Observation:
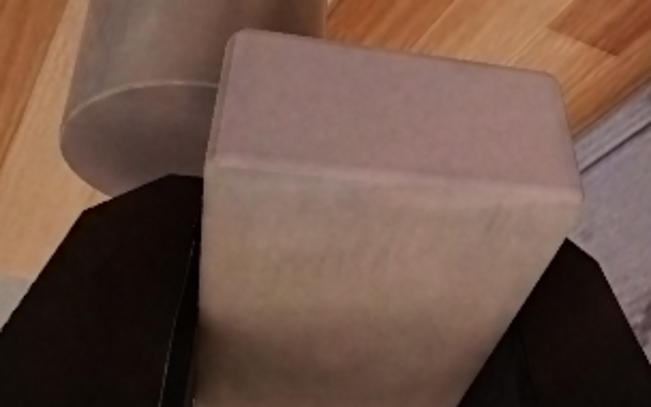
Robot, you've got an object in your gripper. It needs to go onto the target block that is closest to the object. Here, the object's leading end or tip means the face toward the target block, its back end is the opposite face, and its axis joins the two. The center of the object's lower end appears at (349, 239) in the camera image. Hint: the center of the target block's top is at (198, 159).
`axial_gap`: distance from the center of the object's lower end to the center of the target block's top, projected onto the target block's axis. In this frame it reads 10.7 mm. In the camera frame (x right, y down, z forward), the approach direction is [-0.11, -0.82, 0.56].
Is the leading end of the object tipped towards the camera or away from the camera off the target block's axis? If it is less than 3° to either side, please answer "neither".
away

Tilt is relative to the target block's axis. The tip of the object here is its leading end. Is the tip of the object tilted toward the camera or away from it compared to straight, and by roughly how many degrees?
Away from the camera, 7°

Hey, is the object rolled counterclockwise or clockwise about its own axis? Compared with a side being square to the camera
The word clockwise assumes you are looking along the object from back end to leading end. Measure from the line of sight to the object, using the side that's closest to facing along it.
clockwise

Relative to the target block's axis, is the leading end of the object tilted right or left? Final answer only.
right

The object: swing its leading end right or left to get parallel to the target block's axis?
left

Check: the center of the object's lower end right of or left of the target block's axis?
right

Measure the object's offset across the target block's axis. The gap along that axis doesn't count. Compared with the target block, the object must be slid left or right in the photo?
Left
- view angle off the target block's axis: 58°
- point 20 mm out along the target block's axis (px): (180, 325)
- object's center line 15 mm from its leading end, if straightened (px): (351, 371)
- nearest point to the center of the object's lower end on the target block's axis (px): (189, 243)
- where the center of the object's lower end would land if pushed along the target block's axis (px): (347, 158)
